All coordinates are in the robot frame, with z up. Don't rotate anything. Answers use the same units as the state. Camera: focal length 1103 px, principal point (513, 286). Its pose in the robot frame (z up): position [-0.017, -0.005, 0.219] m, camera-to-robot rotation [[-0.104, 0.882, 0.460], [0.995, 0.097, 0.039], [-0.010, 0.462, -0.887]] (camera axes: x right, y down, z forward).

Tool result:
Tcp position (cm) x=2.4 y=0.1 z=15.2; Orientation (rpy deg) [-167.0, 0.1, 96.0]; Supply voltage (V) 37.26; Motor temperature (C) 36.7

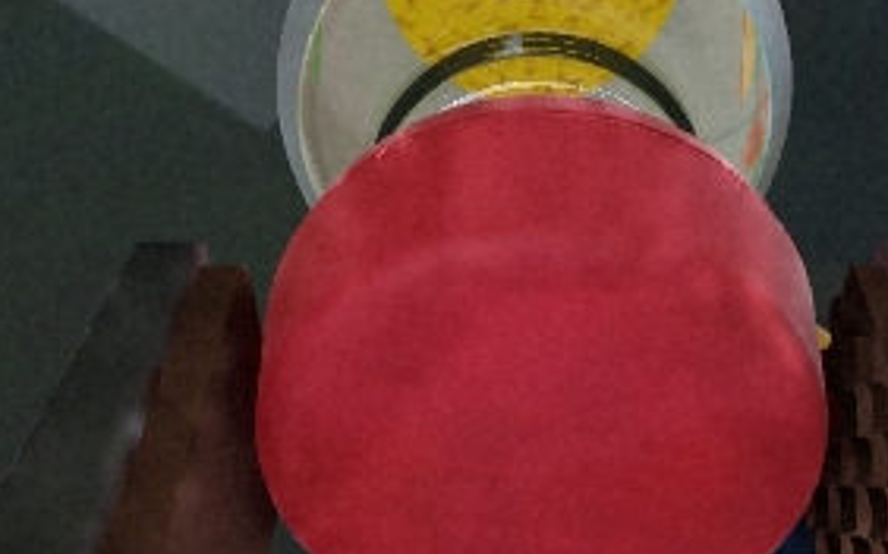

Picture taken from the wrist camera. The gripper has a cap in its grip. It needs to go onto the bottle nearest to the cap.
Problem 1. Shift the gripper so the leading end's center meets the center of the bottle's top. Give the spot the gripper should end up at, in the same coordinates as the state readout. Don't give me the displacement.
x=2.4 y=0.1 z=14.1
